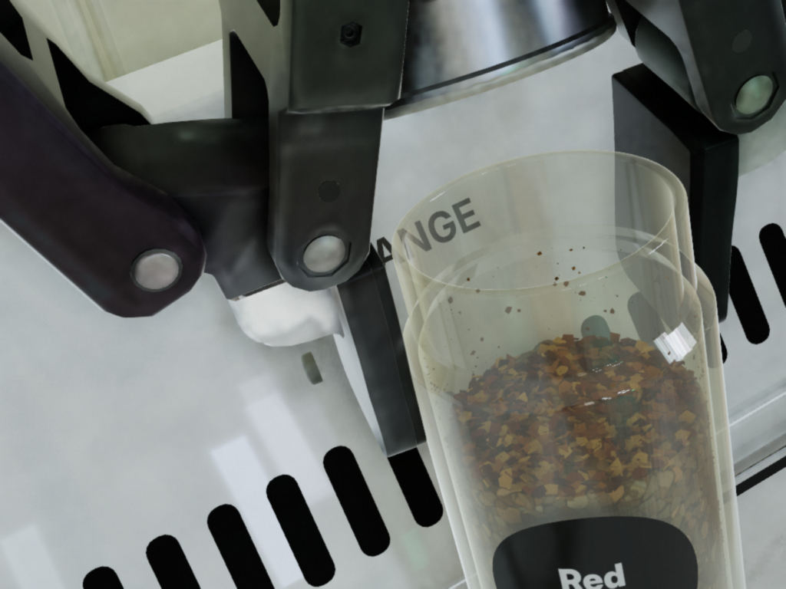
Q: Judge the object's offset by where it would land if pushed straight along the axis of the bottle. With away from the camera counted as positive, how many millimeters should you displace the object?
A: -19 mm
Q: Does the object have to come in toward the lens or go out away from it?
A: in
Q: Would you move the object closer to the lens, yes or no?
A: Yes
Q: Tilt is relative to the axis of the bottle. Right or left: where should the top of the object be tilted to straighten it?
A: right
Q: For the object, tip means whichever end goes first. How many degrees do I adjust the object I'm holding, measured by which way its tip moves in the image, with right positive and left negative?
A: -4.3°
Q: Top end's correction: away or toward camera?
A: toward
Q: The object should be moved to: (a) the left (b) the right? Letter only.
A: b
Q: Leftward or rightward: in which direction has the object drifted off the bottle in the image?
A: Leftward
